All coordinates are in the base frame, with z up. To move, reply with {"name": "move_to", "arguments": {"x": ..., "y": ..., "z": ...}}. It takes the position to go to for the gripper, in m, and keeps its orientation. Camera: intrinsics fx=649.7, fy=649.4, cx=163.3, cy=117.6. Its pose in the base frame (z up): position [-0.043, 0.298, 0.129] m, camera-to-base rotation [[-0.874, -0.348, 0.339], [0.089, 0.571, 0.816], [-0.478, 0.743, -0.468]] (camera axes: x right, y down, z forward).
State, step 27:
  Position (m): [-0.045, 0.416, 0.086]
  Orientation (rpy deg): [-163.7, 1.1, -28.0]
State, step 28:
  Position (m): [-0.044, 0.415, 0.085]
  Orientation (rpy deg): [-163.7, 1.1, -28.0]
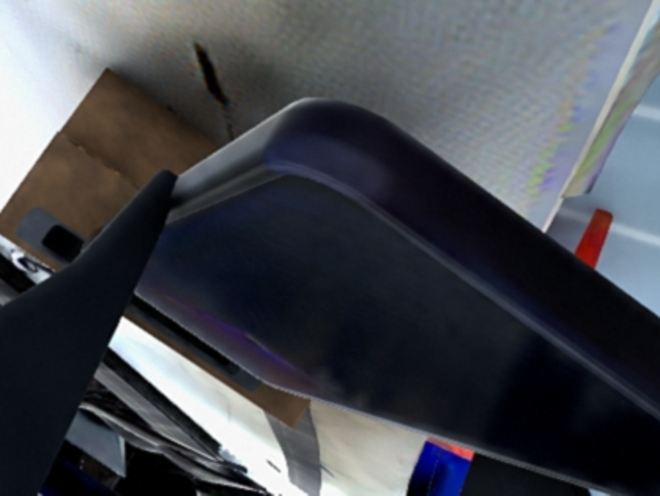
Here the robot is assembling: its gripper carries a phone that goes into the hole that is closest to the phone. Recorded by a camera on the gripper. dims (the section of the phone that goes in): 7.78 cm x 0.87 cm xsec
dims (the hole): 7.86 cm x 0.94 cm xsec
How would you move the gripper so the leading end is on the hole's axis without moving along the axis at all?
{"name": "move_to", "arguments": {"x": -0.034, "y": 0.411, "z": 0.089}}
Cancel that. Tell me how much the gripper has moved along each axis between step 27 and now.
[0.001, -0.001, -0.001]
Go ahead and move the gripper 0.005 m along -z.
{"name": "move_to", "arguments": {"x": -0.044, "y": 0.415, "z": 0.080}}
